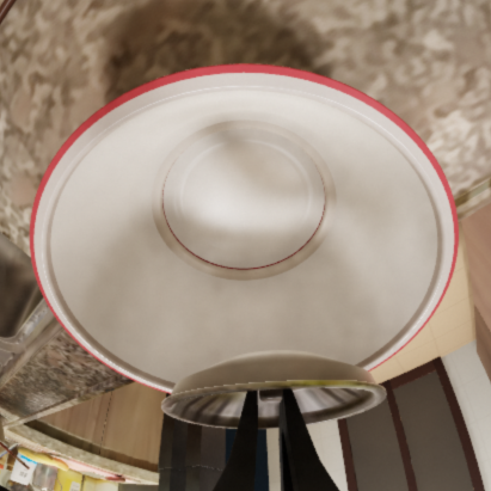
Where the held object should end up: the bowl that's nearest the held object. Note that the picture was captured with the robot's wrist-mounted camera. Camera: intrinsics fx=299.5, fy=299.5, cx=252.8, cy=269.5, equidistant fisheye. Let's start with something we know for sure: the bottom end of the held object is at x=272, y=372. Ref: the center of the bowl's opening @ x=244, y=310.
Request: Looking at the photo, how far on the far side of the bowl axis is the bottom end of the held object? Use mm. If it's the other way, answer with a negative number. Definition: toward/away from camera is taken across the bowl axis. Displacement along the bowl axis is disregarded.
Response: 26.6
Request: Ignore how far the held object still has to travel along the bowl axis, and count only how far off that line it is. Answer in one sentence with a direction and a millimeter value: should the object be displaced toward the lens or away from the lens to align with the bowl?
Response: It should be displaced 26.6 mm toward the lens.
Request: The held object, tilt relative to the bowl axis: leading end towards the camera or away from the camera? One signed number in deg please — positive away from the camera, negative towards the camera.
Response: -10
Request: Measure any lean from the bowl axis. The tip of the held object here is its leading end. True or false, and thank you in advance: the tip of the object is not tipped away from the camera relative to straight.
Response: True
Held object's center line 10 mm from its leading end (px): x=273, y=396
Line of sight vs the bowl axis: 50 degrees
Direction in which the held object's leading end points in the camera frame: [-0.02, -0.79, 0.61]
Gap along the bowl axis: 10.6 mm
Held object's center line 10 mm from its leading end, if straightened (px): x=274, y=394
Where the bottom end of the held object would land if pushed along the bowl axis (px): x=270, y=349
